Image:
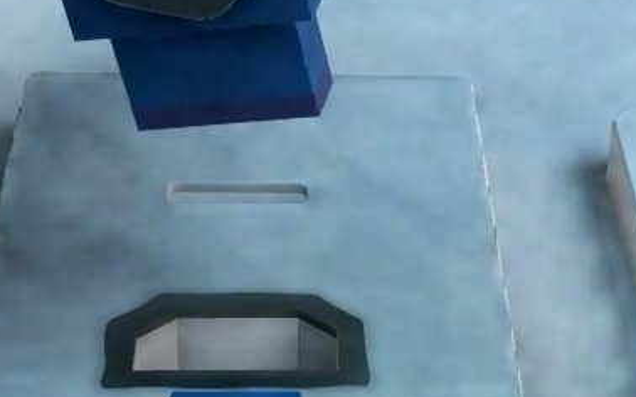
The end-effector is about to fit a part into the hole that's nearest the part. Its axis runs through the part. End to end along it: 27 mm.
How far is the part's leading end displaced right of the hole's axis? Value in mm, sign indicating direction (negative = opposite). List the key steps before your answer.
Leading end at (238, 100), hole at (237, 339)
Gap along the axis ≈ 23.8 mm
Pushed straight in, it lands at (237, 326)
Its miss has a component of 0.5 px right
Scale that way ≈ 10.91 px/mm
Offset = 0.5 / 10.91 = 0.0 mm
Answer: 0.0
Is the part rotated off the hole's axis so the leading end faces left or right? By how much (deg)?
14° right
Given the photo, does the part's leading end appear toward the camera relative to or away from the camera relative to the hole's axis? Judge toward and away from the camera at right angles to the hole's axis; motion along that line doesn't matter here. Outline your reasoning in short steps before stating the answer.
Leading end at (238, 100), hole at (237, 339)
Gap along the axis ≈ 23.8 mm
Pushed straight in, it lands at (237, 326)
Its miss has a component of 12.6 px away from the camera
Scale that way ≈ 6.02 px/mm
Offset = 12.6 / 6.02 = 2.1 mm
Answer: Away
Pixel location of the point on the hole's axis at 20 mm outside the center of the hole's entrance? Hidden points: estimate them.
(238, 149)
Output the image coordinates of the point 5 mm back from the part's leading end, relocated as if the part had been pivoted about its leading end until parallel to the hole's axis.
(238, 49)
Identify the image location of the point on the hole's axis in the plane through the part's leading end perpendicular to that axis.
(238, 111)
